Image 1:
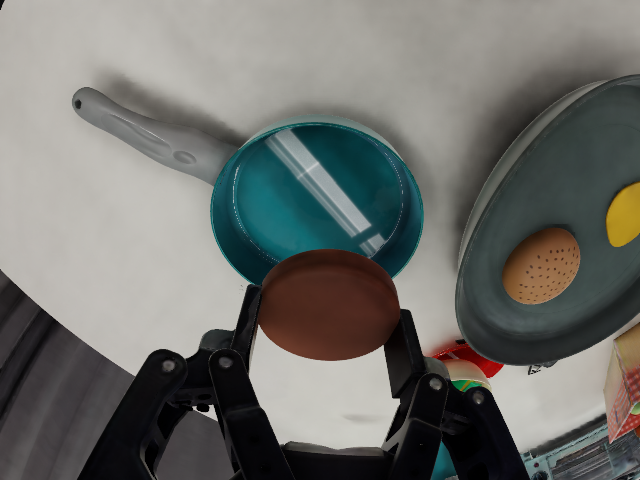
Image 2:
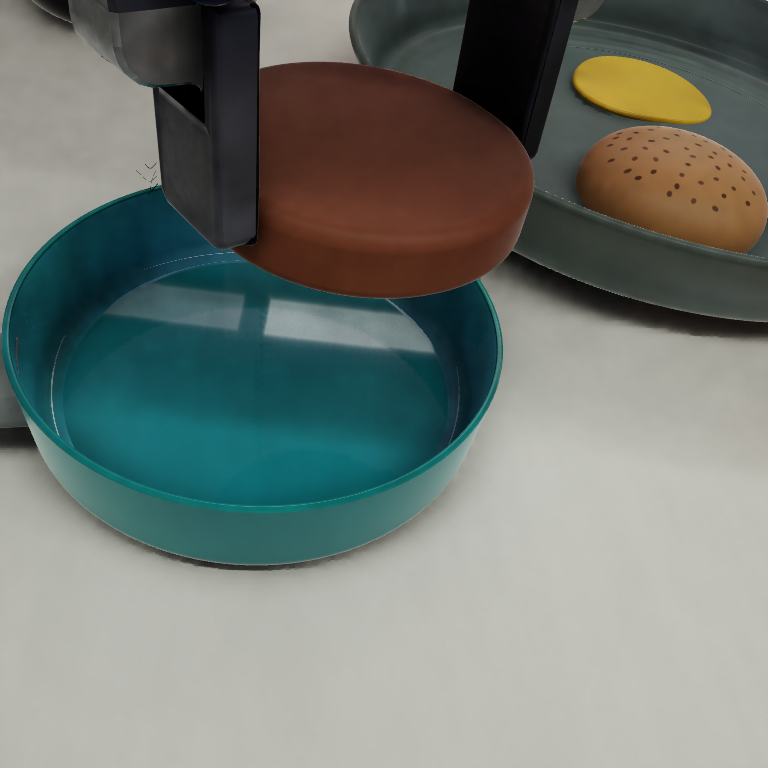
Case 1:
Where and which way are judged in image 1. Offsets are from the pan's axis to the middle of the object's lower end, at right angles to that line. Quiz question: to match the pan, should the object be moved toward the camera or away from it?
Toward it
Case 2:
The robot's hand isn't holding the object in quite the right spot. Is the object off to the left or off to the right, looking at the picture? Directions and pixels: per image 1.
It's off to the right.
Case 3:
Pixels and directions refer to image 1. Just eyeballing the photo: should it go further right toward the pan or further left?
It should go further left.
